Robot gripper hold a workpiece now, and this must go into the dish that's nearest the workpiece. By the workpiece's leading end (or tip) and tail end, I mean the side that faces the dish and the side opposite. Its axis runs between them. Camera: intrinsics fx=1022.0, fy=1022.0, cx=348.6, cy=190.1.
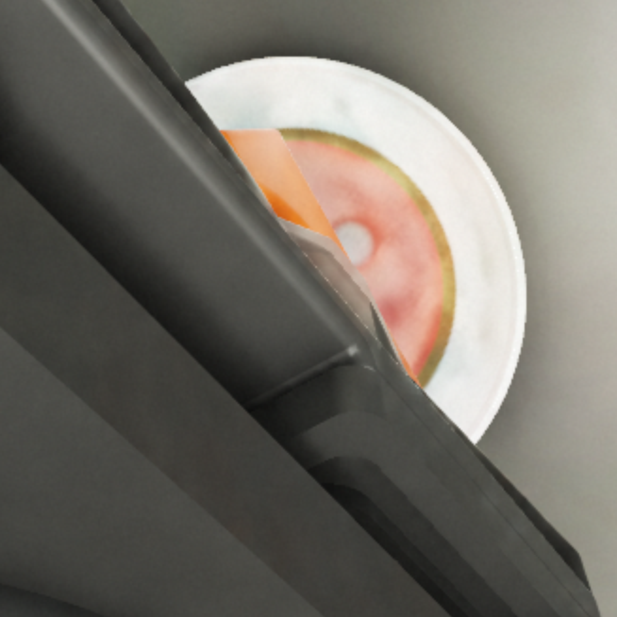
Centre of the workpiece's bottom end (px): (291, 310)
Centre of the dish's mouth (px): (285, 293)
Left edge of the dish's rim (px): (70, 290)
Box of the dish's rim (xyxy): [74, 69, 512, 517]
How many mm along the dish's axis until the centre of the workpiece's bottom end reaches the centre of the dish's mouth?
Unclear when looking along the axis: roughly 0 to 10 mm. A side view would help.
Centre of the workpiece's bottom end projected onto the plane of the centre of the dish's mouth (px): (294, 309)
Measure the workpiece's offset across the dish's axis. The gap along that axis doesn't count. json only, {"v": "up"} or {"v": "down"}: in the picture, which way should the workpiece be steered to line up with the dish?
{"v": "up"}
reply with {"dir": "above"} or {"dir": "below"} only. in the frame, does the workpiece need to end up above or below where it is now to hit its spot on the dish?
{"dir": "above"}
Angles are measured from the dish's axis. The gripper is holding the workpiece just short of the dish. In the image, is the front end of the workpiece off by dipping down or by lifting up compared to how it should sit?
up
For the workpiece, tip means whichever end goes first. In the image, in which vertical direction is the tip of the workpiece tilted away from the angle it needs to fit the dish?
Up
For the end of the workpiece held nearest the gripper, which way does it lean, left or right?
left
